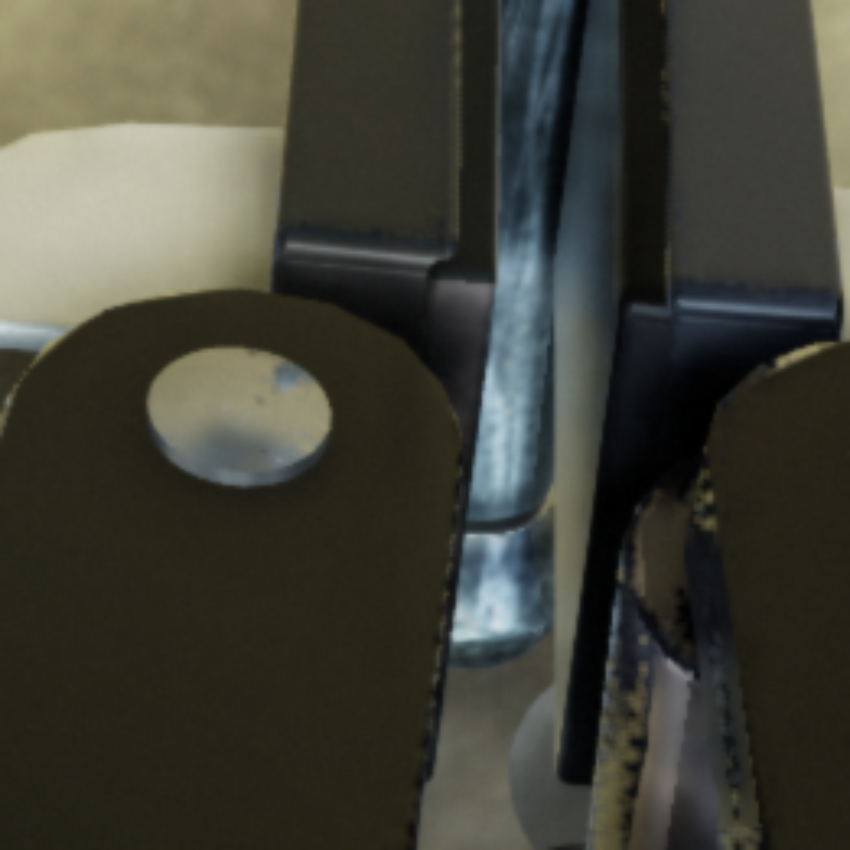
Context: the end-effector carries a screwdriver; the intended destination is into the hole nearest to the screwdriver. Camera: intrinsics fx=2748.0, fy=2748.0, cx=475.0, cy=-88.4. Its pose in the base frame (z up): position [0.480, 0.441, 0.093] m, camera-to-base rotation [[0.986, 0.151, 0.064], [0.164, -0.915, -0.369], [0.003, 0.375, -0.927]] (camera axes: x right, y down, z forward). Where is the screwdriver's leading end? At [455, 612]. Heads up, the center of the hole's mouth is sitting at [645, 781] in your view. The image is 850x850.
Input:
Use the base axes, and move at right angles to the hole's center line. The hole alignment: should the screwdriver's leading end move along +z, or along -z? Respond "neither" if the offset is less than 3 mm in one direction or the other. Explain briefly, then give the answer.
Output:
Move right ≈ 10.2 mm, along [0.99, -0.01, 0.17]
Move to the far side ≈ -4.3 mm, along [0.16, 0.37, -0.92]
z: 10.2 × 0.17 + -4.3 × -0.92 = 5.7 mm
Answer: +z

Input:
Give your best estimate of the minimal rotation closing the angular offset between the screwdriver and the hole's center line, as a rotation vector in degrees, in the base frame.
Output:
[18, 1, 0]

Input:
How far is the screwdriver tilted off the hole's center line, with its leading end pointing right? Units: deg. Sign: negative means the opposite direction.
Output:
3

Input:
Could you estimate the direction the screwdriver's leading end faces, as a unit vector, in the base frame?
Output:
[0.06, -1.00, -0.06]

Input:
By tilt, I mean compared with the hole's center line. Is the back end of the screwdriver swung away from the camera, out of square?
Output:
Yes

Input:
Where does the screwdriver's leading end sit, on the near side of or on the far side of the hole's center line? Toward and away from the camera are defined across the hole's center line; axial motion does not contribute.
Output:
far side

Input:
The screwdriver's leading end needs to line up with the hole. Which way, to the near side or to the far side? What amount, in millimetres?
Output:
near side, 4.3 mm

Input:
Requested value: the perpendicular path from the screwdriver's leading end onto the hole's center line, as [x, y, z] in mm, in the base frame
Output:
[9.4, -1.7, 5.6]

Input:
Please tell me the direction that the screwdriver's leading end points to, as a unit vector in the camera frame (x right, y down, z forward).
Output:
[-0.10, 0.90, 0.43]

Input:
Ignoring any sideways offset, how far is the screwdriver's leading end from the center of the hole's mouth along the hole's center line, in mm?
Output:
3.1 mm

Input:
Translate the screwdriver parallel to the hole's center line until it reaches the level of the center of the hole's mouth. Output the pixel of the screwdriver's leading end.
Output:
[449, 647]
